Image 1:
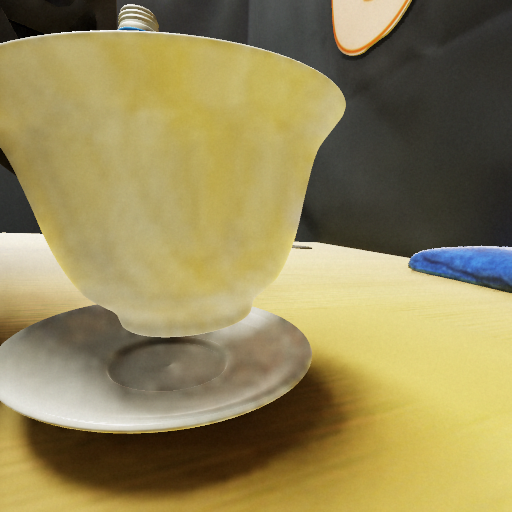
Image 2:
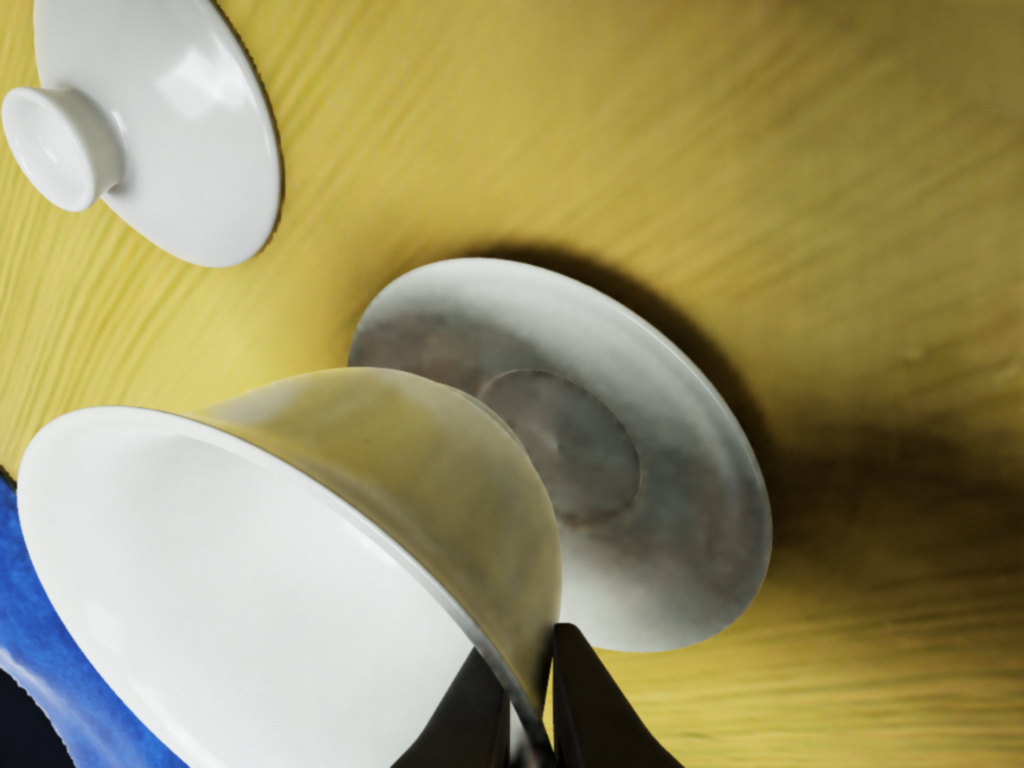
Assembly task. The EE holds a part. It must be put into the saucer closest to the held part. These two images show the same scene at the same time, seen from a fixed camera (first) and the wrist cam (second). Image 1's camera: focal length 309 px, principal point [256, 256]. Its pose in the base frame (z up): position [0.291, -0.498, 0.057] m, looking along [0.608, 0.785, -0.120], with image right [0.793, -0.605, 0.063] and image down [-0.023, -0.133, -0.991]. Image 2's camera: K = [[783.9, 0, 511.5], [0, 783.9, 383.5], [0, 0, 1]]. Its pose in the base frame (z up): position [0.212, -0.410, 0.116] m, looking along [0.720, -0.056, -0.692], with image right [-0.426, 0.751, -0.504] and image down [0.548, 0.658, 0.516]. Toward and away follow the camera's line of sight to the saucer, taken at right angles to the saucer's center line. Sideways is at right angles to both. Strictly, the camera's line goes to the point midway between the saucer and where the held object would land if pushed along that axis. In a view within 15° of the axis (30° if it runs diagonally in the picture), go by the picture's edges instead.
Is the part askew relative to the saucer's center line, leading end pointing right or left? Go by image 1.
right

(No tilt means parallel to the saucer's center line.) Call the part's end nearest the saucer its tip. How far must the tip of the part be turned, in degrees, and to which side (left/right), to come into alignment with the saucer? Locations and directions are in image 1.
6 degrees, left

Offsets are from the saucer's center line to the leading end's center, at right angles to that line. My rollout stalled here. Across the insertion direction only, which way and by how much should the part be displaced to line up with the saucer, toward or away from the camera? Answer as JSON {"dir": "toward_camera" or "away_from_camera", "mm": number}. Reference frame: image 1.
{"dir": "away_from_camera", "mm": 12.4}

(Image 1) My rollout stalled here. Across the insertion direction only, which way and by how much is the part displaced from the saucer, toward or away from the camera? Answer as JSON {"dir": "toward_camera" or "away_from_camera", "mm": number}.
{"dir": "toward_camera", "mm": 12.4}
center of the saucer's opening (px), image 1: [171, 333]
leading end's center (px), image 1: [188, 312]
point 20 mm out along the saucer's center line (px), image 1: [173, 273]
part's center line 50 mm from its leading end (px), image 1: [175, 133]
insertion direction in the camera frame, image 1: [-0.06, 0.99, 0.12]
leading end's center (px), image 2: [448, 464]
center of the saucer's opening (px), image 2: [529, 478]
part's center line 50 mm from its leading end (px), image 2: [271, 673]
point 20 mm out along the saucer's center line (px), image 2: [474, 546]
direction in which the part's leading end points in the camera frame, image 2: [0.42, -0.50, 0.76]
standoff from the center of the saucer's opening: 10.9 mm
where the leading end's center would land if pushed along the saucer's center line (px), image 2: [479, 431]
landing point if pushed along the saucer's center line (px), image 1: [187, 348]

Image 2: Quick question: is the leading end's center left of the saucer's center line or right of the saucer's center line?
left

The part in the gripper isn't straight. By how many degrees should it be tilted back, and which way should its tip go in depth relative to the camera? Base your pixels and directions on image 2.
5°, tip toward the camera

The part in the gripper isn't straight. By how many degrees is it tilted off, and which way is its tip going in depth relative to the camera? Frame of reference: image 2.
5°, tip away from the camera
